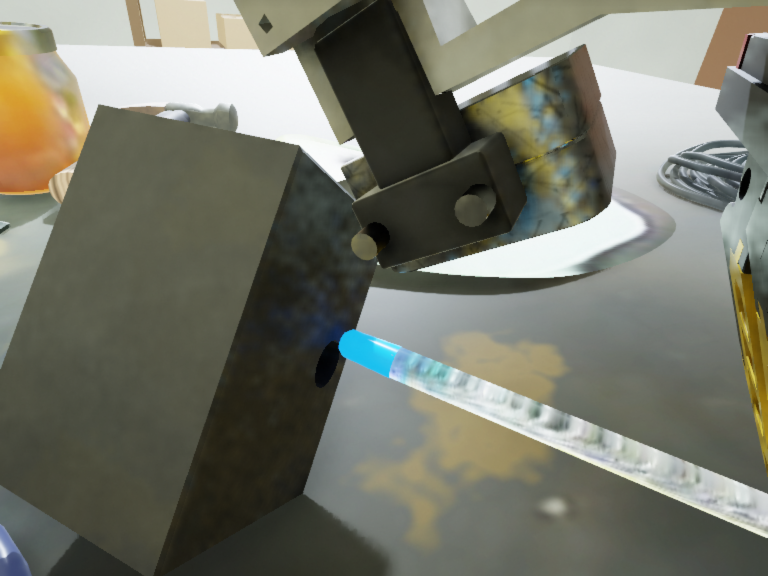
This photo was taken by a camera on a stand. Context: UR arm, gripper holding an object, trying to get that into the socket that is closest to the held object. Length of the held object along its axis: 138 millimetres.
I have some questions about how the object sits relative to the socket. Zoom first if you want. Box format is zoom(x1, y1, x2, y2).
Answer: zoom(270, 250, 450, 430)
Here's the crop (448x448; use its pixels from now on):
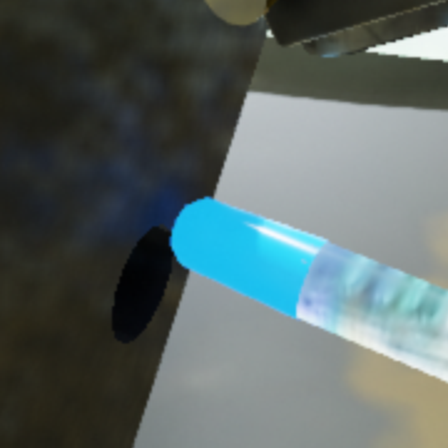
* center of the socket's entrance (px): x=143, y=284
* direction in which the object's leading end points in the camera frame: [-0.90, -0.33, 0.28]
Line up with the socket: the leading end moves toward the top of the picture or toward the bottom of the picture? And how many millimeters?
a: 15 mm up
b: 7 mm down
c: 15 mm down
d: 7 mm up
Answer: b
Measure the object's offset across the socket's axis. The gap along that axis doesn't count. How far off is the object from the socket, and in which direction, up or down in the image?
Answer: 7 mm up
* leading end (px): x=182, y=226
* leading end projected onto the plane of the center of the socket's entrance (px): x=163, y=219
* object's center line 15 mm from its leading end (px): x=313, y=280
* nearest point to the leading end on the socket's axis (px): x=162, y=291
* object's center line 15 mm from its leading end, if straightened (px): x=314, y=272
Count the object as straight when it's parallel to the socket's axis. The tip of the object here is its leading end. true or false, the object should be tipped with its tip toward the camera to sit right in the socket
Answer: false
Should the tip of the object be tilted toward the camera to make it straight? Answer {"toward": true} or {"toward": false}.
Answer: {"toward": false}
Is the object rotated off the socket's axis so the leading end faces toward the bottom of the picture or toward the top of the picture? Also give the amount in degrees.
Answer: 3 deg up
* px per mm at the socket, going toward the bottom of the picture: 9.8
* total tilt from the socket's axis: 4 deg
